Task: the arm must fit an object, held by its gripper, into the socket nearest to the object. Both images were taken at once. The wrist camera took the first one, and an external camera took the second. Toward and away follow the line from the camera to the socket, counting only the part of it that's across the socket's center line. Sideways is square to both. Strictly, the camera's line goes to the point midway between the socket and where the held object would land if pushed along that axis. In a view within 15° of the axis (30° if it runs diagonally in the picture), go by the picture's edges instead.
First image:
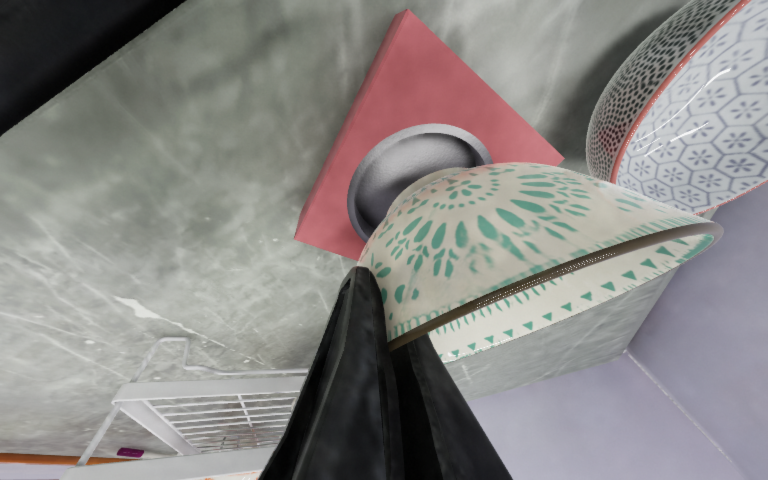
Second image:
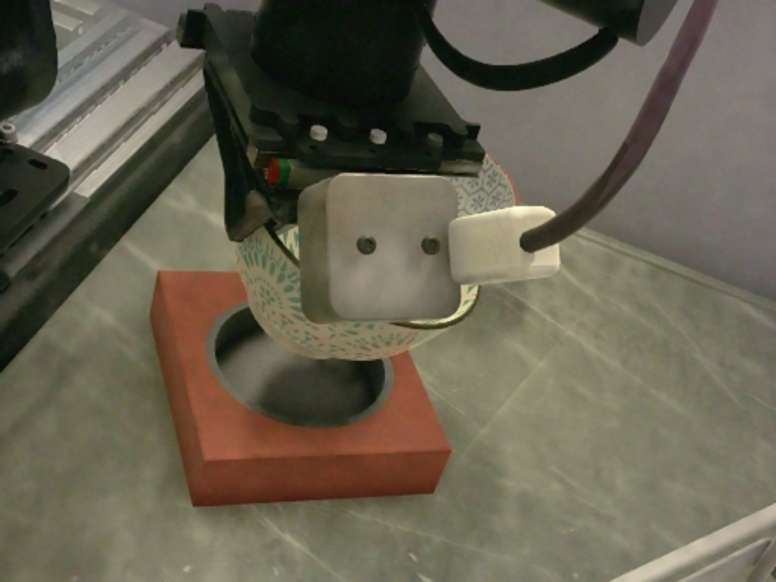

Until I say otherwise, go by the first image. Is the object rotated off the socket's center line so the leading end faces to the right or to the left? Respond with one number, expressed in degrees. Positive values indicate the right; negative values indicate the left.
-1

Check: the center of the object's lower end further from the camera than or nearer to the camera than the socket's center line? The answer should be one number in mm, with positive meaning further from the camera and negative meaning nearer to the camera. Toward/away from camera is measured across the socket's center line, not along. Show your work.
The first image: leading end at (434, 210), socket at (421, 203)
The second image: leading end at (298, 314), socket at (301, 358)
Let g be the gap along the axis, d the offset away from the first image's camera, and s the offset to the right in the first image
s ≈ 4.5 mm
In the first image it looks 6.0 mm out along the axis: 0.58 g + 0.81 d - 0.02 s = 6.0
In the second image it looks 19.1 mm out along the axis: 0.76 g - 0.05 d + 0.65 s = 19.1
Solving: g = 20.8 mm, d = -7.4 mm
Answer: -7.4

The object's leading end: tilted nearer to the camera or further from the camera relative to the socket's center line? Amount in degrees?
Nearer, 17°

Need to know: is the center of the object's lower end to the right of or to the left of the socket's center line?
Right
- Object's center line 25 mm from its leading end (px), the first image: (456, 250)
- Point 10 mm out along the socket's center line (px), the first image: (426, 212)
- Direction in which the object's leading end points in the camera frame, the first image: [-0.28, -0.79, 0.55]
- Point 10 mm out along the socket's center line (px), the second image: (305, 342)
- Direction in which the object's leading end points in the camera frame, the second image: [-0.53, 0.65, 0.55]
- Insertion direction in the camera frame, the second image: [-0.26, 0.76, 0.60]
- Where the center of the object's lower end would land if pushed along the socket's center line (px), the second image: (288, 347)
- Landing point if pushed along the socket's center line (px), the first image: (424, 190)
